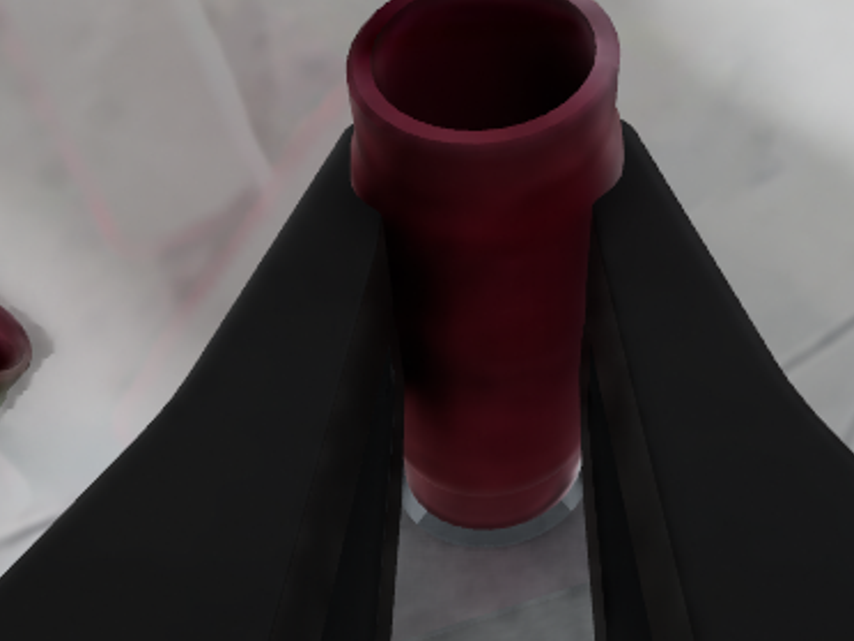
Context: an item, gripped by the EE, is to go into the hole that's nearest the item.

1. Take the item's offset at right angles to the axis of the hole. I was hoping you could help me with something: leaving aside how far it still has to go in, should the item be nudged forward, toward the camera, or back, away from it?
back
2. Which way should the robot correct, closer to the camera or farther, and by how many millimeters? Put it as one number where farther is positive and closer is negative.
+2.1 mm
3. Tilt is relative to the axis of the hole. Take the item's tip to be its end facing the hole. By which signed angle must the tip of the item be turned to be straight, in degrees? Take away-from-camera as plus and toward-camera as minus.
-4°
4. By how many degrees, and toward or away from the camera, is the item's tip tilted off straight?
4 degrees, away from the camera.
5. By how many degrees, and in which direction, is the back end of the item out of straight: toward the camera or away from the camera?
4°, toward the camera
